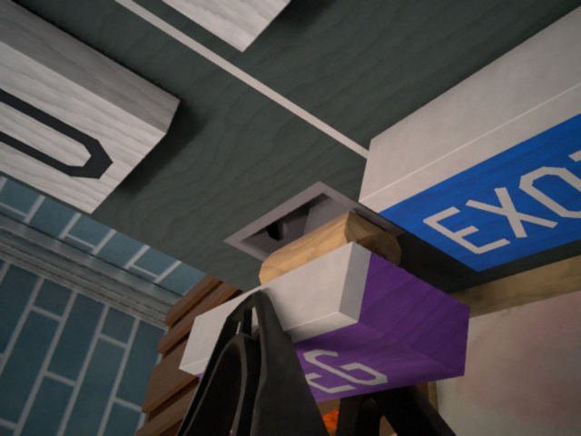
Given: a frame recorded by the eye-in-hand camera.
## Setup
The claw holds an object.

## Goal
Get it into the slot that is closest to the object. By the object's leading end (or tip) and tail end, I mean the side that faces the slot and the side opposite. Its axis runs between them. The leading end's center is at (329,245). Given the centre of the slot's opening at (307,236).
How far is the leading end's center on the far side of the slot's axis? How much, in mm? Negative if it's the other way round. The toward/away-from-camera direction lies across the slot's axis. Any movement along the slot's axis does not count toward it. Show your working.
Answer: Leading end at (329,245), slot at (307,236)
Gap along the axis ≈ 2.2 mm
Pushed straight in, it lands at (331,238)
Its miss has a component of 3.4 px closer to the camera
Scale that way ≈ 1.73 px/mm
Offset = 3.4 / 1.73 = 2.0 mm
So: -2.0

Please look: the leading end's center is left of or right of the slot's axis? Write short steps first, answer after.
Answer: Leading end at (329,245), slot at (307,236)
Gap along the axis ≈ 2.2 mm
Pushed straight in, it lands at (331,238)
Its miss has a component of 23.9 px right
Scale that way ≈ 3.63 px/mm
Offset = 23.9 / 3.63 = 6.6 mm
So: right

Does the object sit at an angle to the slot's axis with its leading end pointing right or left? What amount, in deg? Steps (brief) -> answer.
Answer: Leading end at (329,245)
30 mm back along its center line: (306,348)
If it were straight, that would be at (306,349)
The difference has a component of 0.4 px left
At about 4.03 px/mm, that's 0.4 / 4.03 = 0.1 mm
Its tail end leans asin(0.1 / 30) = 0° that way
So: 0°

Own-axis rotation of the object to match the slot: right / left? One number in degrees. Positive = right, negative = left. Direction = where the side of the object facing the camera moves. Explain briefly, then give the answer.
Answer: Across its leading end, its midline runs from (305,232) to (352,258)
Matched to the slot, that would run from (305,232) to (352,258)
So it's rolled about 0°
So: 0

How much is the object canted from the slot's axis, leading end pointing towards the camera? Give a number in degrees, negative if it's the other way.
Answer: -1

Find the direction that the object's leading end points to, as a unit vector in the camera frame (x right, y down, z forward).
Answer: [0.22, -0.83, 0.51]
